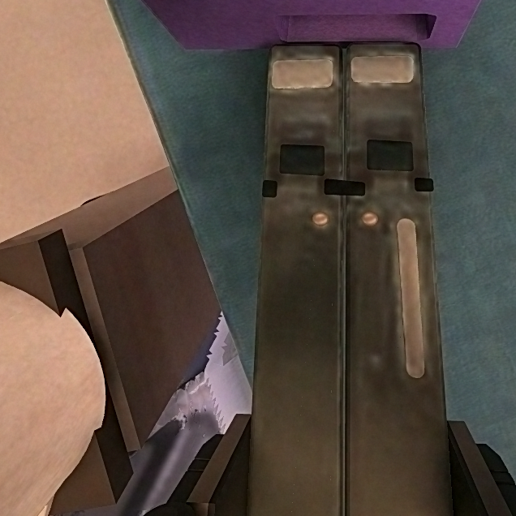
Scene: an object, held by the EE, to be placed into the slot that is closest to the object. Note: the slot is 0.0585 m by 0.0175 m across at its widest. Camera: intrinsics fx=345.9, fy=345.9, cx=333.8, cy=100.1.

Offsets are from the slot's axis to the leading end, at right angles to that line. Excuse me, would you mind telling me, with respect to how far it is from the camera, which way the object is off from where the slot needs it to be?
Too far from the camera

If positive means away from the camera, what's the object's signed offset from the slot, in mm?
+9.0 mm

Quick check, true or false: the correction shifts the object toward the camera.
True

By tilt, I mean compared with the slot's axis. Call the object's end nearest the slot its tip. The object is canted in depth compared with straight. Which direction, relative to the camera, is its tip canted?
Toward the camera

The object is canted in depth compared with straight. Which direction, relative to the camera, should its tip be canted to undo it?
Away from the camera

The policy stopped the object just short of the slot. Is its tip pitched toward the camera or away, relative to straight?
Its tip is pitched toward the camera.

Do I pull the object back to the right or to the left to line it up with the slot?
right

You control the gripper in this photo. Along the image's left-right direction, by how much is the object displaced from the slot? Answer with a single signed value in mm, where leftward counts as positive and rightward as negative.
+3.4 mm

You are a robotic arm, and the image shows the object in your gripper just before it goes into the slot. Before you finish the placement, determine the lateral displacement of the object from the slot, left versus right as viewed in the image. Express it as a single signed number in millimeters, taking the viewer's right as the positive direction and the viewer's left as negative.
-3.4 mm
